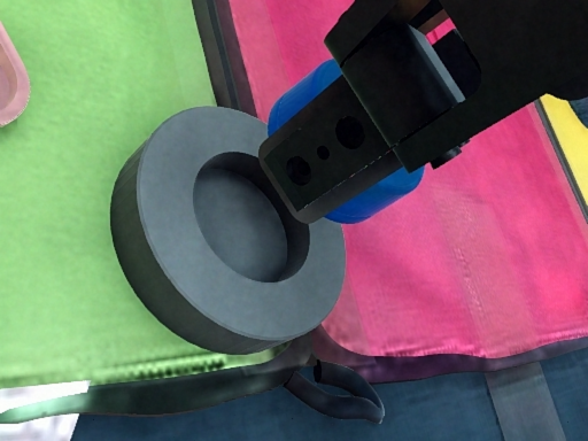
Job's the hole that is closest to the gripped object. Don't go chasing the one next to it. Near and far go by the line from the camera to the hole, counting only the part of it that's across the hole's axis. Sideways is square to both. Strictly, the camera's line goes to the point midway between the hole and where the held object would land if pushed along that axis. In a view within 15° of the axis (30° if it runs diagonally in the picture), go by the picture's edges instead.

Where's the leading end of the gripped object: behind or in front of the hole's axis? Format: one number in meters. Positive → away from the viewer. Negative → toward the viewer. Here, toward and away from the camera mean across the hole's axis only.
0.0041
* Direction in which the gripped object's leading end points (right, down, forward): [-0.62, 0.40, 0.67]
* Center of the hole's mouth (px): [255, 215]
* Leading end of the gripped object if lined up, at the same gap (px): [321, 169]
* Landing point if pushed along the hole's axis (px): [259, 204]
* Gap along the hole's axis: 0.0303 m
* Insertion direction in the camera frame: [-0.63, 0.40, 0.67]
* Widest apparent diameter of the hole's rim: 143 px
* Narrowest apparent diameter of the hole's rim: 101 px

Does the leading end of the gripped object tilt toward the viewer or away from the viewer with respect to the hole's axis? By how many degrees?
0°

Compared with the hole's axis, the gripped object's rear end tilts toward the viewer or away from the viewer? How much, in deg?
0°

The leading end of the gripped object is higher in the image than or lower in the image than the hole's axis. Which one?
Higher

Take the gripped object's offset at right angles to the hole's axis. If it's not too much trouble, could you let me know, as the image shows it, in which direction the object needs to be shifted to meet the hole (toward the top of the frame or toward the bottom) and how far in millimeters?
Toward the bottom of the frame, 2.0 mm
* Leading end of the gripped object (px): [324, 158]
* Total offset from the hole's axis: 0.0045 m
